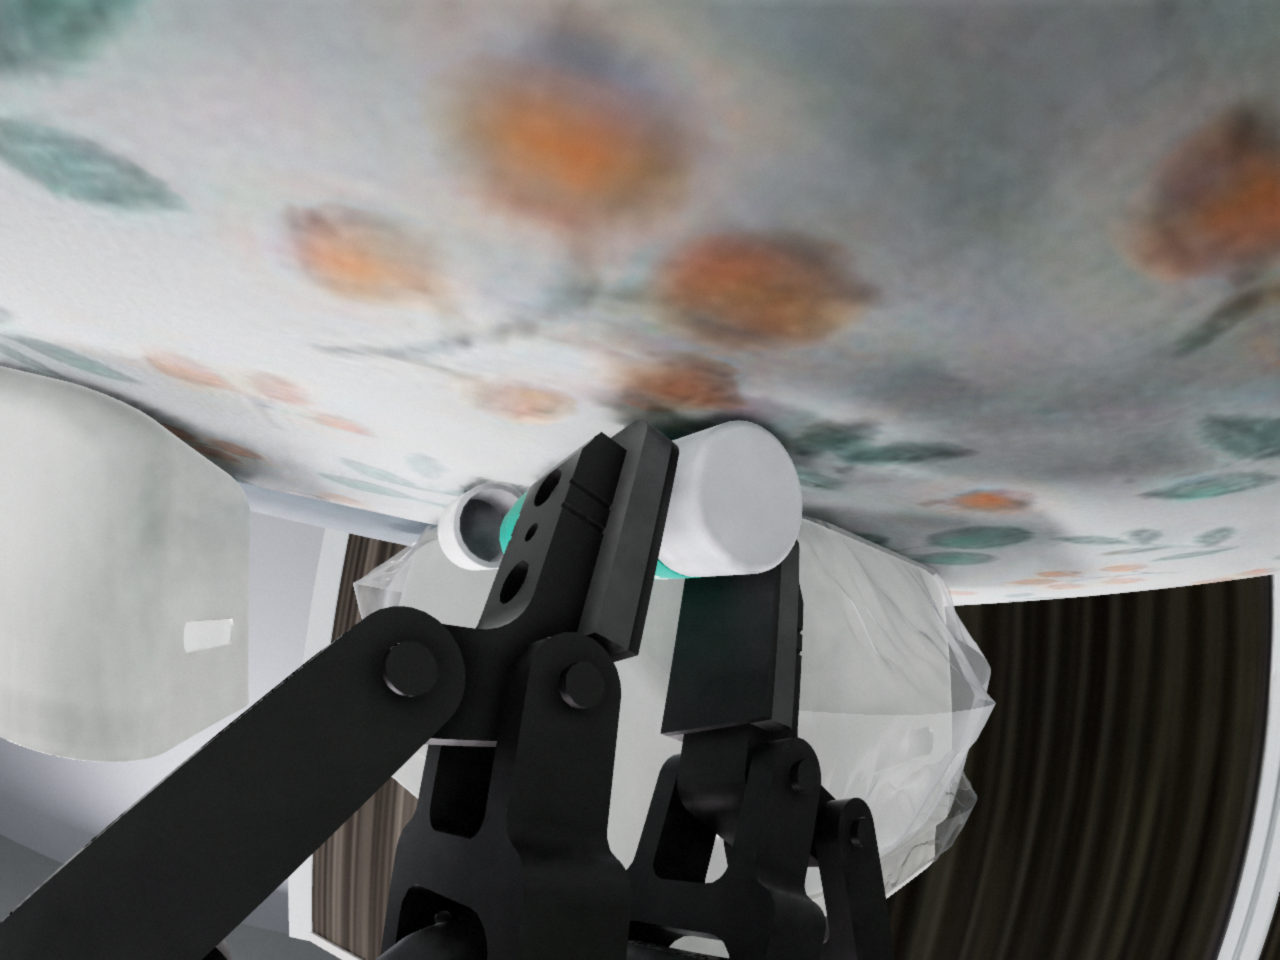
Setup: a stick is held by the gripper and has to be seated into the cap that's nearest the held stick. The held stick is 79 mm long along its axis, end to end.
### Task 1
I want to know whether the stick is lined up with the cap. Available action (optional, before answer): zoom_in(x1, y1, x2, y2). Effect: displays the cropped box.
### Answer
zoom_in(410, 430, 630, 650)
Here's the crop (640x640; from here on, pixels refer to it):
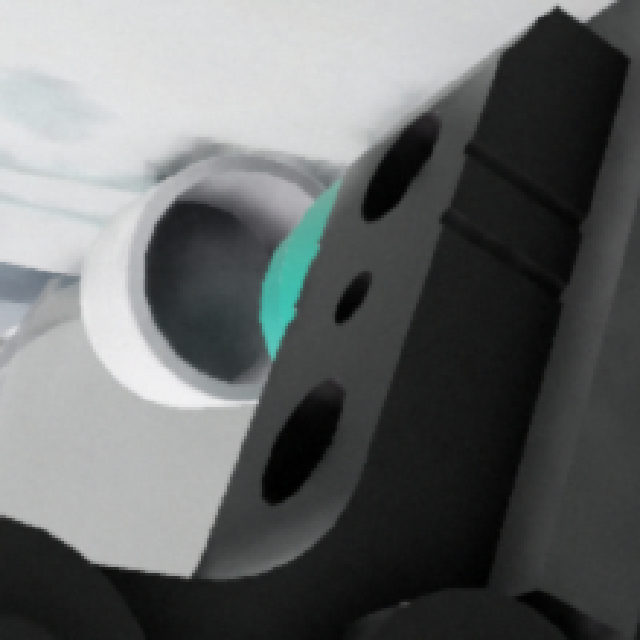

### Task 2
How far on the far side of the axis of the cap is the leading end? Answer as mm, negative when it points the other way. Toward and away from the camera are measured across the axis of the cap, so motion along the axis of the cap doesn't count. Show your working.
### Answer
Leading end at (359, 312), cap at (248, 277)
Gap along the axis ≈ 14.4 mm
Pushed straight in, it lands at (310, 323)
Its miss has a component of 48.1 px away from the camera
Scale that way ≈ 9.82 px/mm
Offset = 48.1 / 9.82 = 4.9 mm
Answer: +4.9

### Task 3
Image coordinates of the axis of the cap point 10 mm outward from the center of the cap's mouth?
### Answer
(278, 267)

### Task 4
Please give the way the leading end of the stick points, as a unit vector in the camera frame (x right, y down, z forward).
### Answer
[-0.57, 0.16, 0.81]

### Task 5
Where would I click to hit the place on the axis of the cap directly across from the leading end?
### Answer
(293, 262)
